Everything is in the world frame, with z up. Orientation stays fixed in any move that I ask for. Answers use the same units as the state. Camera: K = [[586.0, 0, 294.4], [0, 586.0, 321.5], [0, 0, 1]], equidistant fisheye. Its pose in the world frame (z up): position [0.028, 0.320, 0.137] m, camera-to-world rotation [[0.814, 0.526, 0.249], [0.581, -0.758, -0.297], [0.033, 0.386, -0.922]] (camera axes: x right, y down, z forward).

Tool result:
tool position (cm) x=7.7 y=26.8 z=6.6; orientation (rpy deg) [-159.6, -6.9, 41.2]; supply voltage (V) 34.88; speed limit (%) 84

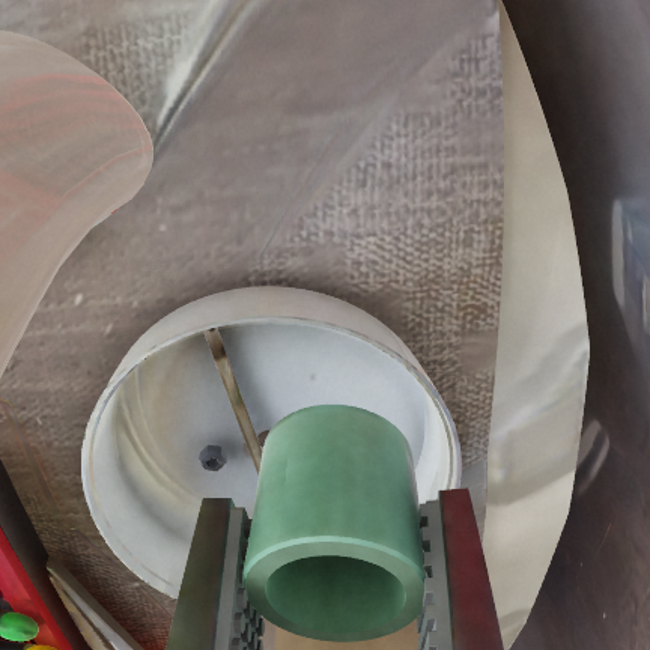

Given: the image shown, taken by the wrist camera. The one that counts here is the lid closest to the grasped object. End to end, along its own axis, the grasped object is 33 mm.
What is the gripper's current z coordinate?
6.6

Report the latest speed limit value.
84%

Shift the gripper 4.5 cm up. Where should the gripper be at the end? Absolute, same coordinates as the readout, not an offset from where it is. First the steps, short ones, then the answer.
Now at x=7.7 y=26.8 z=6.6
Move by x=0.0 y=0.0 z=4.5
x: 7.7 + 0.0 = 7.7
y: 26.8 + 0.0 = 26.8
z: 6.6 + 4.5 = 11.1
=> x=7.7 y=26.8 z=11.1
